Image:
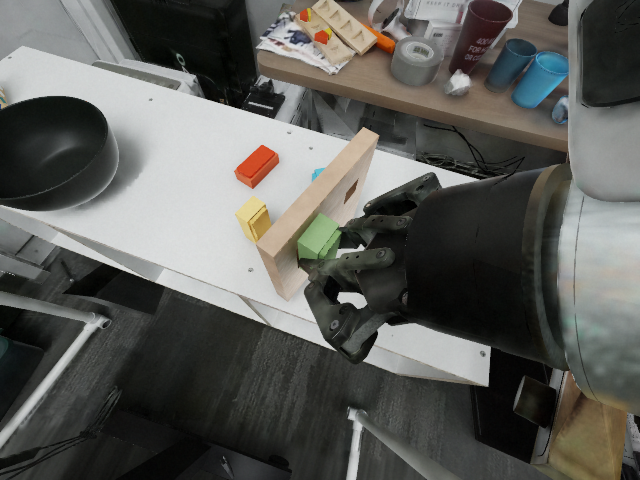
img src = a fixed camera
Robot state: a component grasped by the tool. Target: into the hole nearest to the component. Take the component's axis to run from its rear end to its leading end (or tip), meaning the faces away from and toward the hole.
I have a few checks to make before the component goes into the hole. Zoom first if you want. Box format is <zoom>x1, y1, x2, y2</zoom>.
<zoom>240, 150, 370, 280</zoom>
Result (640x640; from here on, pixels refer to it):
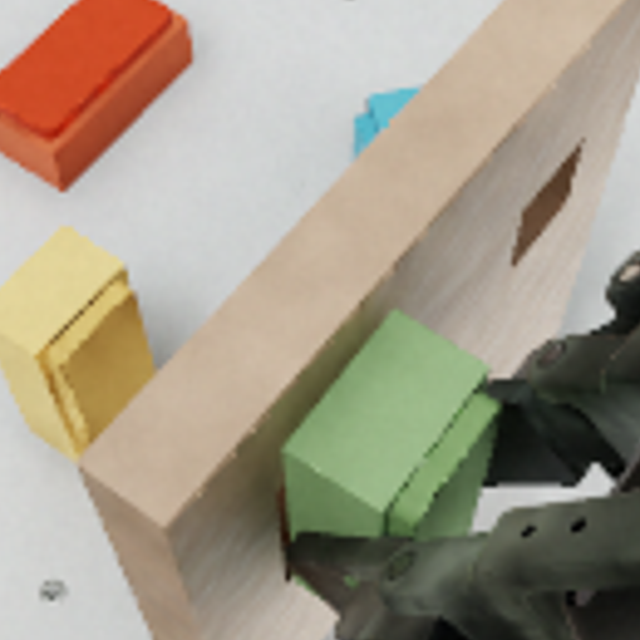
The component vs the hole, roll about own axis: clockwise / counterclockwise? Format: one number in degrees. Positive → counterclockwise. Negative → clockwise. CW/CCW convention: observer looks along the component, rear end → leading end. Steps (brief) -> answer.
Across its leading end, its midline runs from (288, 523) to (387, 395)
Matched to the hole, that would run from (288, 523) to (387, 394)
So it's rolled about 0°
Final answer: 0
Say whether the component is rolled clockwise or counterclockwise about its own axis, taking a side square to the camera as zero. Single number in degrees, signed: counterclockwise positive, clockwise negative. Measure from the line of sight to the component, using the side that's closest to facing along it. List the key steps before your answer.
Across its leading end, its midline runs from (288, 523) to (387, 395)
Square to the camera, that would run from (292, 530) to (385, 385)
So it's rolled about 21° clockwise
Final answer: -21
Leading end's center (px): (339, 457)
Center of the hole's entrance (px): (334, 463)
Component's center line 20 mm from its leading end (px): (430, 515)
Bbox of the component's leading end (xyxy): [282, 307, 395, 581]
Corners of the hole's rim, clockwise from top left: (392, 315), (379, 468), (285, 585), (272, 456)
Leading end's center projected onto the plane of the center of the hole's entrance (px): (331, 452)
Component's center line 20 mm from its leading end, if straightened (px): (428, 518)
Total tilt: 2°
